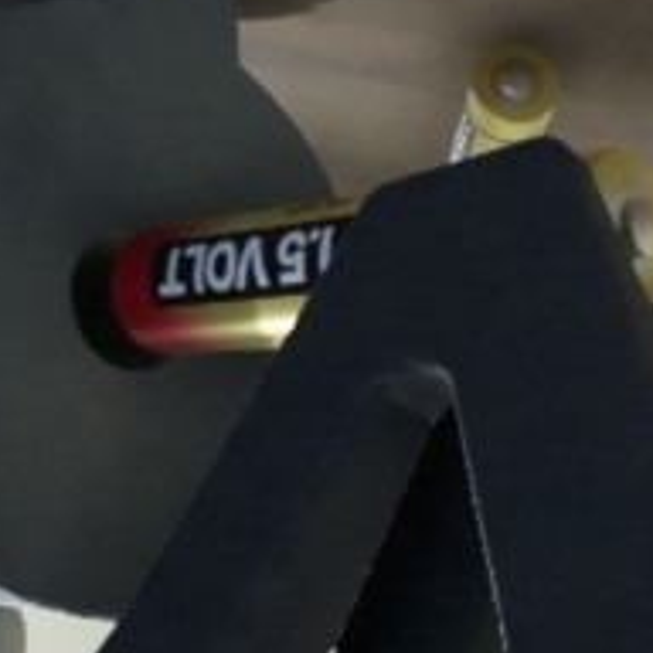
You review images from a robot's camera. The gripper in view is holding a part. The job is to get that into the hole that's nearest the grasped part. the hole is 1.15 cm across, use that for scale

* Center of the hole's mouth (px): (132, 301)
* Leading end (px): (157, 290)
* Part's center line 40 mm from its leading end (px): (587, 236)
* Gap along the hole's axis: 1.0 mm
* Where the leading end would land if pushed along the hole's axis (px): (150, 292)
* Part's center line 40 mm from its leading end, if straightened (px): (530, 188)
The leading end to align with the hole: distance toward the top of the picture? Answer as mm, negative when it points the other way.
-0.4
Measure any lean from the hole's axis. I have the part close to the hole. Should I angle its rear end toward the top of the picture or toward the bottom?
Top
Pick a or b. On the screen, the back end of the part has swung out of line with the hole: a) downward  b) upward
a
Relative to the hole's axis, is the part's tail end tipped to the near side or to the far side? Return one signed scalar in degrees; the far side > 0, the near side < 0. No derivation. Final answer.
6.5
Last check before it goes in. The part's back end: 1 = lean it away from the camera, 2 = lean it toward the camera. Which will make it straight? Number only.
2
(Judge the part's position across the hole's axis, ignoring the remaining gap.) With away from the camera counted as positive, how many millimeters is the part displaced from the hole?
1.9 mm
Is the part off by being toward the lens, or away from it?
Away from the lens, 1.9 mm.
